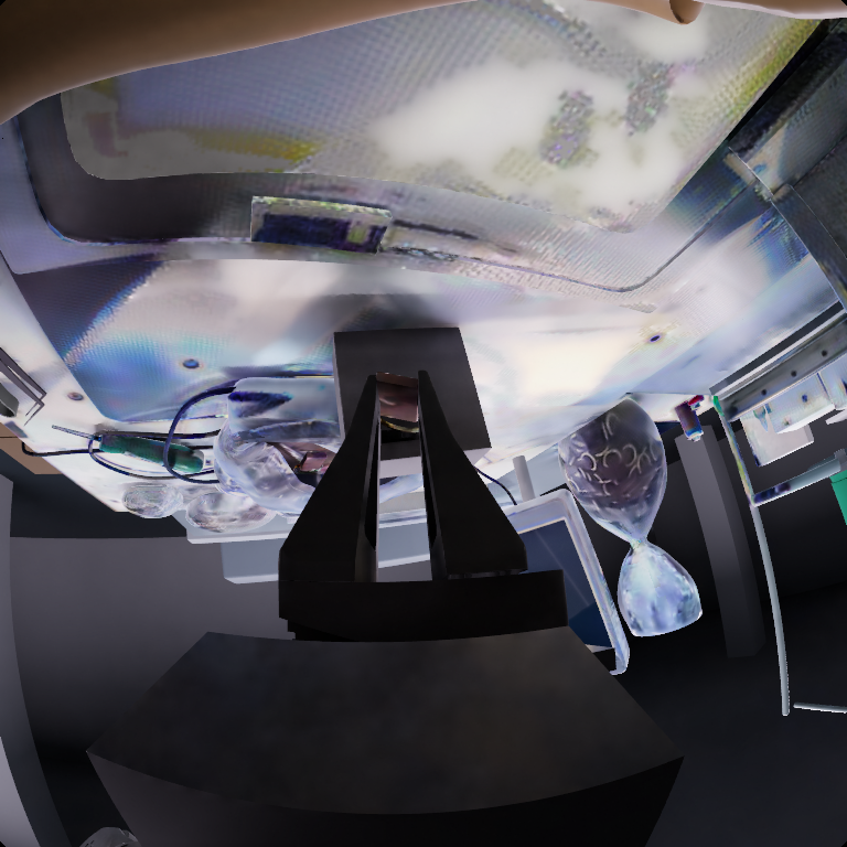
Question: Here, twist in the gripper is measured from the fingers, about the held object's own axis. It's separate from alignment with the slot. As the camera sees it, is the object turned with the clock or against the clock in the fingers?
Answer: with
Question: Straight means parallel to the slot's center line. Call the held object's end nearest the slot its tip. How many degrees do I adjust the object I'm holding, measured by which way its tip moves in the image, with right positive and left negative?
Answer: -10°
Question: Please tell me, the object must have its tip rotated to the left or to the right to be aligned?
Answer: To the left.
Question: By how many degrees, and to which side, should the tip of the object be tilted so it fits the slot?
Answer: 10° to the left
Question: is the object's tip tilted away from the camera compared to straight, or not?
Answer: yes
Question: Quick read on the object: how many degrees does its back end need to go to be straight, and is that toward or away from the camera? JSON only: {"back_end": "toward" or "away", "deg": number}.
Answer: {"back_end": "away", "deg": 4}
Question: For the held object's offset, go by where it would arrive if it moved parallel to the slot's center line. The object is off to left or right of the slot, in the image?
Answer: Right
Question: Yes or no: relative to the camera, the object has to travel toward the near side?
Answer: Yes
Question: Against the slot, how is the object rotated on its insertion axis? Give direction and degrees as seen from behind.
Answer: Clockwise 23°
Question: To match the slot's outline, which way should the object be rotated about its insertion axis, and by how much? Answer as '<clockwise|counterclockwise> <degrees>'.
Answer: counterclockwise 23
